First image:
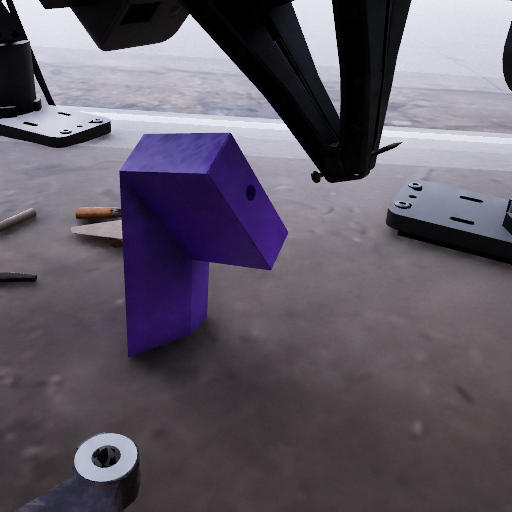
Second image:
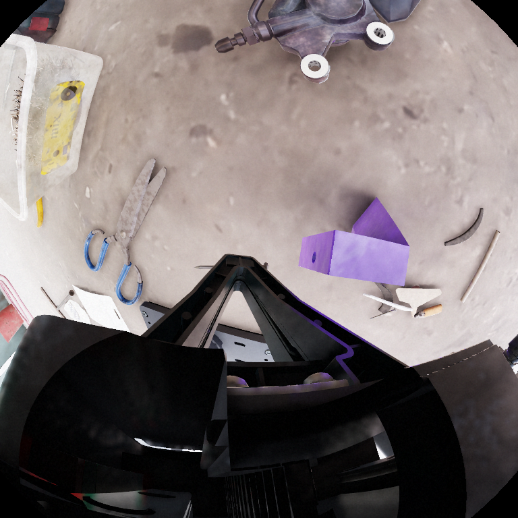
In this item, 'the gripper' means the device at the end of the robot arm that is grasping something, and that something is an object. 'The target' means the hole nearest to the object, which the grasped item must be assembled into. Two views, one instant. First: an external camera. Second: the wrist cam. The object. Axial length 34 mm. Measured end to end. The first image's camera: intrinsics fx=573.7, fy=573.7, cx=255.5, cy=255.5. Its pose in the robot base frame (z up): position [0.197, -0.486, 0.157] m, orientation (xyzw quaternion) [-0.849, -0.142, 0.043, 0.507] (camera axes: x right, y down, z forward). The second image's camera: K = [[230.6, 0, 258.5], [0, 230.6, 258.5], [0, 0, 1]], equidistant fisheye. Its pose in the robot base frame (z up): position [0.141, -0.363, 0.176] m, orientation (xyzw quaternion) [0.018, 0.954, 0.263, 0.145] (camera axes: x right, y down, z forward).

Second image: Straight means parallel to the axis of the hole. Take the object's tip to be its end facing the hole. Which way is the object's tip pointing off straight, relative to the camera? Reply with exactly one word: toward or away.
away
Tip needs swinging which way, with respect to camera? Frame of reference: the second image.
Toward the camera.
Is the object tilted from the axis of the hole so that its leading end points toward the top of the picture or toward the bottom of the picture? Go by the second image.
up
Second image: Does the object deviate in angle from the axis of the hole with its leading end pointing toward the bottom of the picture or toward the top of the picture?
up
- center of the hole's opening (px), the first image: (251, 192)
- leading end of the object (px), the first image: (315, 177)
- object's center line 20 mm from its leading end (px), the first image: (364, 157)
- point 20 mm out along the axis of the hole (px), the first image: (301, 195)
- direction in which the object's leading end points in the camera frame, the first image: [-0.69, 0.21, 0.70]
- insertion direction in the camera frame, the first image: [-0.84, -0.10, 0.54]
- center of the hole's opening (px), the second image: (314, 257)
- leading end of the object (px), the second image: (266, 266)
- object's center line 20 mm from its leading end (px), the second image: (225, 267)
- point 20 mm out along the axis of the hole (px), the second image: (273, 250)
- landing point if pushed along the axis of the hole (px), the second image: (311, 273)
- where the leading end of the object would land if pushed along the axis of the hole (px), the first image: (259, 175)
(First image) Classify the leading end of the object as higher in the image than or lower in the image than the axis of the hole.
higher
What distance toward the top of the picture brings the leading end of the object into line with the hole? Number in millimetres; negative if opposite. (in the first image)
-6.1
